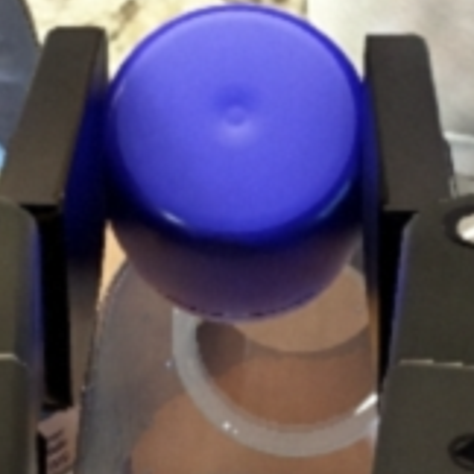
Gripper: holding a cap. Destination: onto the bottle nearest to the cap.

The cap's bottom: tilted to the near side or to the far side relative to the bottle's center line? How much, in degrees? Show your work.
If it were straight, the cap would be seen about 29° from end-on
It's seen about 23° from end-on
Its rear end leans 29 - 23 = 6° to the near side, so its bottom points to the far side
=> Far side, 6°
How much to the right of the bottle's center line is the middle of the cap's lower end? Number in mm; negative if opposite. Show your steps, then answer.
Bottom at (239, 200), bottle at (298, 263)
Gap along the axis ≈ 20.4 mm
Pushed straight on, it lands at (237, 281)
Its miss has a component of 60.4 px left
Scale that way ≈ 7.9 px/mm
Offset = 60.4 / 7.9 = 7.6 mm
=> -7.6
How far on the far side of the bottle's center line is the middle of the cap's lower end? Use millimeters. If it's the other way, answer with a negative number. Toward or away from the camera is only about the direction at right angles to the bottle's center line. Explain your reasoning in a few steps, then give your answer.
Bottom at (239, 200), bottle at (298, 263)
Gap along the axis ≈ 20.4 mm
Pushed straight on, it lands at (237, 281)
Its miss has a component of 21.2 px to the near side
Scale that way ≈ 7.5 px/mm
Offset = 21.2 / 7.5 = 2.8 mm
=> -2.8
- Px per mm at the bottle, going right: 7.9
